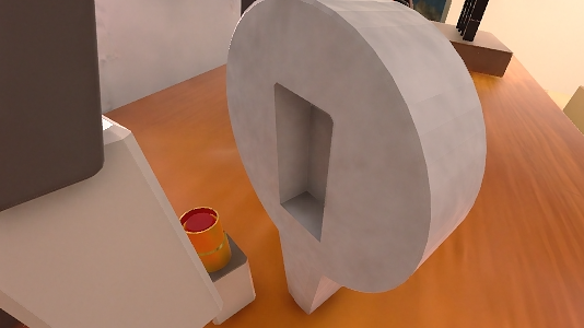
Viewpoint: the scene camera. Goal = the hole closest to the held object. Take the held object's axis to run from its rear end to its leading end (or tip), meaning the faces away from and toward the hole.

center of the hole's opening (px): [299, 171]
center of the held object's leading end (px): [165, 217]
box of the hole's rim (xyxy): [273, 80, 334, 242]
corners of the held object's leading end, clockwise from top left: [81, 97], [131, 124], [227, 305], [182, 263]
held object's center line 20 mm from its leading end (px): [30, 287]
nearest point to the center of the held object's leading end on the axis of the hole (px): [169, 229]
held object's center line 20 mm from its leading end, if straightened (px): [25, 275]
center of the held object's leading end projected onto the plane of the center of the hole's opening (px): [304, 159]

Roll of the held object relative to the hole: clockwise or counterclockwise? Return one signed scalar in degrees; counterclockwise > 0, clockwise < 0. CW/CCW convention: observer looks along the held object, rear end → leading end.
10.4

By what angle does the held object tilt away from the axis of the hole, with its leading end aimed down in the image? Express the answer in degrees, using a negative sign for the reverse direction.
-5.9

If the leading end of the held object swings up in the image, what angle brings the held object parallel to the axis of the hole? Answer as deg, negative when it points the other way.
-5.9

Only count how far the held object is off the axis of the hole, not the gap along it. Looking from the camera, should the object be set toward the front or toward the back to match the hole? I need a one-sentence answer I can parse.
It should be set toward the back.

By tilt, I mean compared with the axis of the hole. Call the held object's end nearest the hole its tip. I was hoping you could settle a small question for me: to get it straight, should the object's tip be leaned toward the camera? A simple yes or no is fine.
Yes

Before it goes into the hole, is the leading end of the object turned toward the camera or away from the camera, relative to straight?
away

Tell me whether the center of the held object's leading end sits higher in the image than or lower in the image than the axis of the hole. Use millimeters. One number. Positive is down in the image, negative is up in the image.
-2.6

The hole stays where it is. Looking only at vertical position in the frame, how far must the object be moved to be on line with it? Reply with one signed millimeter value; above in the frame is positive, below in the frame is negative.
-2.6 mm

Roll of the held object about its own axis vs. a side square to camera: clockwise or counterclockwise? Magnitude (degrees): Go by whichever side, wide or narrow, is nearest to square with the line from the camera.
clockwise, 33.0°
